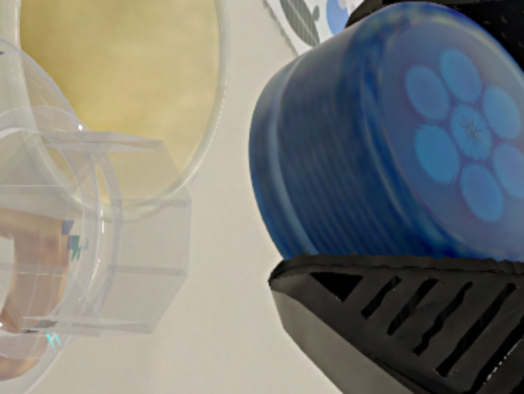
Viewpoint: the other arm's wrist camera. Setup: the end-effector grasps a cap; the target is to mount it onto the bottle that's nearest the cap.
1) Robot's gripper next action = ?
Swing the cap's back end 18.4° toward the bottom of the picture and 19.1° away from the viewer, pivoting on its leading end. Shift the cap 6.0 mm toward the bottom of the picture and 3.1 mm toward the viewer. Then push it straight on.
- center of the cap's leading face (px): [360, 186]
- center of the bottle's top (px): [131, 234]
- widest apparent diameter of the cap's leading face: 287 px
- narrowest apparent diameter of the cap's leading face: 192 px
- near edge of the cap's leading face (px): [251, 197]
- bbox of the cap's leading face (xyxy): [245, 57, 460, 327]
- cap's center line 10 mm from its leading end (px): [424, 155]
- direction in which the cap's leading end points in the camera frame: [-0.61, 0.37, 0.70]
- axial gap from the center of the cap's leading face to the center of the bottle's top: 29.2 mm
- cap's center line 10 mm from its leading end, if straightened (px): [445, 186]
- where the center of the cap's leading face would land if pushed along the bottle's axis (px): [149, 185]
